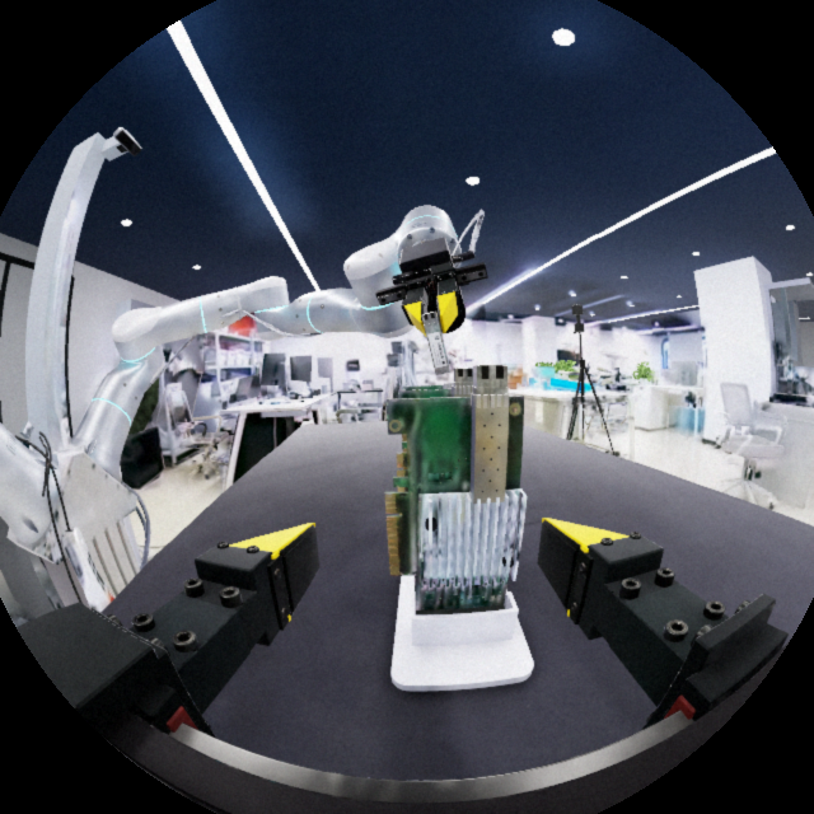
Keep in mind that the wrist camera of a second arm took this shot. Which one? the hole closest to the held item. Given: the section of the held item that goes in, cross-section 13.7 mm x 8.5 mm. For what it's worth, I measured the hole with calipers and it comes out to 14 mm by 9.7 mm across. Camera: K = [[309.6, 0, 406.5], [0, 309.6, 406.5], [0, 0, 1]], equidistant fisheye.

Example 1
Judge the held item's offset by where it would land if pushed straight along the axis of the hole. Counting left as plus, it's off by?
7.6 mm

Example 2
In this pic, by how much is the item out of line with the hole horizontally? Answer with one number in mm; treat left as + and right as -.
+7.6 mm

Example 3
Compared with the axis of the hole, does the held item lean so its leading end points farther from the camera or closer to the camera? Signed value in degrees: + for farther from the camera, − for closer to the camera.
3.9

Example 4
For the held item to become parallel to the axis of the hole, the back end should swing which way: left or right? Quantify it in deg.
Right, 11.3 deg

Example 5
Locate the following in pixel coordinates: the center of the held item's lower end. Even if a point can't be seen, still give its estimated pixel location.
[443, 373]

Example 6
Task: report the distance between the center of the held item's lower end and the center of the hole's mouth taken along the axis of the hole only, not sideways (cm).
0.91 cm

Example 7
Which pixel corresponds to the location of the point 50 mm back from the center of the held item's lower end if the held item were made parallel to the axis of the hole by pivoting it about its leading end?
[441, 319]

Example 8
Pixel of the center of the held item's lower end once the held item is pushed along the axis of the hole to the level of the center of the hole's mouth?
[443, 383]

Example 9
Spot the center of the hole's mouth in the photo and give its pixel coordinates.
[452, 383]

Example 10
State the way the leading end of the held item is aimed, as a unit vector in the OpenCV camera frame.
[0.23, 0.96, 0.14]

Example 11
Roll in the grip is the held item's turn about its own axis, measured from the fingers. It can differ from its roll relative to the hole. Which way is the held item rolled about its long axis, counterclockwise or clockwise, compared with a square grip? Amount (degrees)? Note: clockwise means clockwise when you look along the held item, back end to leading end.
Unclear from this view: probably between 6.0 deg clockwise and 35.0 deg counterclockwise. I'd look again from closer, or from another side.

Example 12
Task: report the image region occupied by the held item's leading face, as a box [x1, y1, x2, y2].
[435, 371, 451, 375]

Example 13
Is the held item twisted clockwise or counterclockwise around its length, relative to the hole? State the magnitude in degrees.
Hard to tell from this view: probably between 48.0 deg clockwise and 8.0 deg clockwise. A closer look or another angle would help.
